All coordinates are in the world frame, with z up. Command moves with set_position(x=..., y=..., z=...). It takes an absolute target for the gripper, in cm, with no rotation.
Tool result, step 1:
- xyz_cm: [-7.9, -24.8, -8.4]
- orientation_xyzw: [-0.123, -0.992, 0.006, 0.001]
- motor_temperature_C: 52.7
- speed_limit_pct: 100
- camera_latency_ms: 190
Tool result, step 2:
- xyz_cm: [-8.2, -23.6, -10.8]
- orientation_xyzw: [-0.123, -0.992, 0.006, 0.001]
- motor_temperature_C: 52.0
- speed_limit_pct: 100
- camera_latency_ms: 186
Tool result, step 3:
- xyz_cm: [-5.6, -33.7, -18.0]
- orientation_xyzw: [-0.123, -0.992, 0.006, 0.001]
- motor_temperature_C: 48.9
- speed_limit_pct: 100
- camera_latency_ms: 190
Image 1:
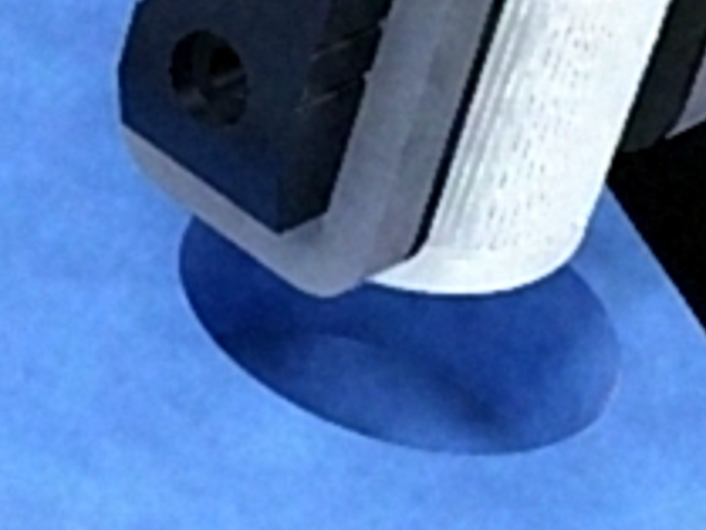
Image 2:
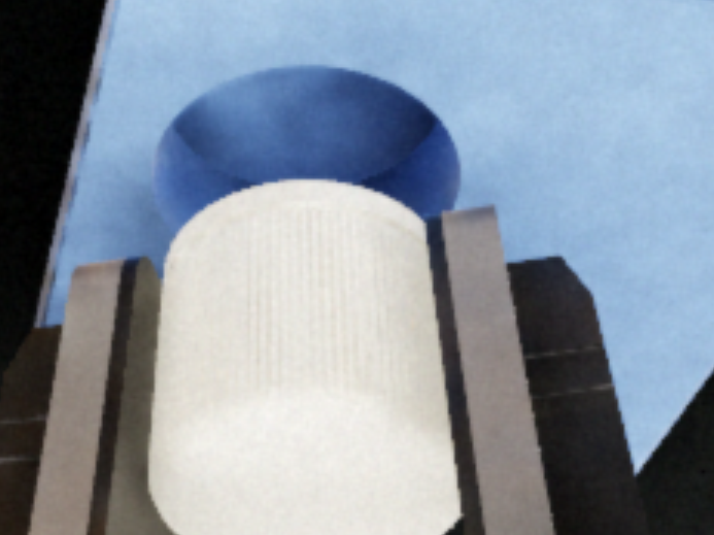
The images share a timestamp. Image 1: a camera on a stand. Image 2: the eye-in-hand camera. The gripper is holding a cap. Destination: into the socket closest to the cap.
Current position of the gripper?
[-5.6, -33.7, -18.0]

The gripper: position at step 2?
[-8.2, -23.6, -10.8]

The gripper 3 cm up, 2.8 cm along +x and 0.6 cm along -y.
set_position(x=-2.8, y=-34.3, z=-15.0)

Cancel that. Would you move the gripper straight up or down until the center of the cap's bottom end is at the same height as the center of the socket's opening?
set_position(x=-5.6, y=-33.7, z=-18.8)
